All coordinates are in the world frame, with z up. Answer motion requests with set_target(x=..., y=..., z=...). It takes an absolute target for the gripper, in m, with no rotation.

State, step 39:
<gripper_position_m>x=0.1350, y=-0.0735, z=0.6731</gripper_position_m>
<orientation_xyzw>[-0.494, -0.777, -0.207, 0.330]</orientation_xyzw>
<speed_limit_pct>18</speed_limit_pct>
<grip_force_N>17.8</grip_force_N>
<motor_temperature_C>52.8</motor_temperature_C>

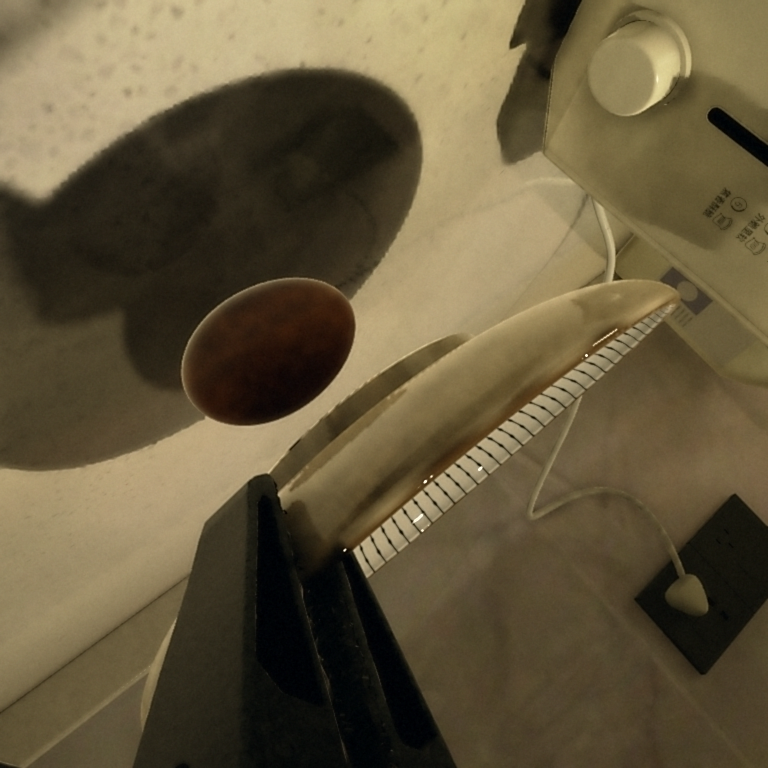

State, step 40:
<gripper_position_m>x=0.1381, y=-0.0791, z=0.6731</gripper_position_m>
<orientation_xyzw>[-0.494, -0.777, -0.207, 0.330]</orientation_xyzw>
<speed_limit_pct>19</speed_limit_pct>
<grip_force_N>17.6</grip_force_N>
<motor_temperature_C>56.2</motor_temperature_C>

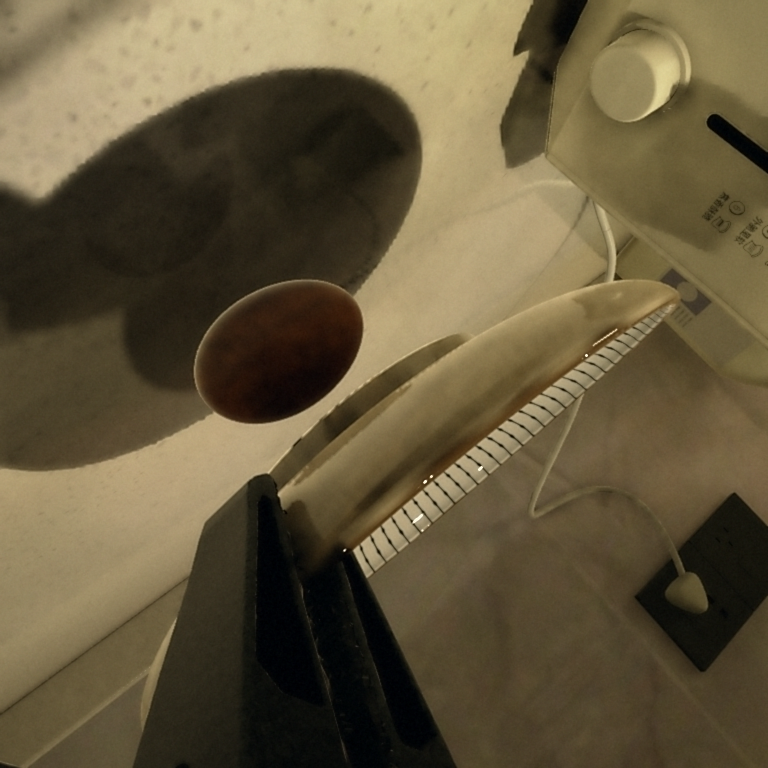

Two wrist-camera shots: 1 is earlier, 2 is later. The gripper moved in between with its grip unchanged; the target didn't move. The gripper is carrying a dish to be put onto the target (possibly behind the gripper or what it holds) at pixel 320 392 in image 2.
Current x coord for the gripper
0.1381

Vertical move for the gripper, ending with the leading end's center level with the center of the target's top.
set_target(x=0.1381, y=-0.0791, z=0.6513)

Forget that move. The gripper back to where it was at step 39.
set_target(x=0.1350, y=-0.0735, z=0.6731)
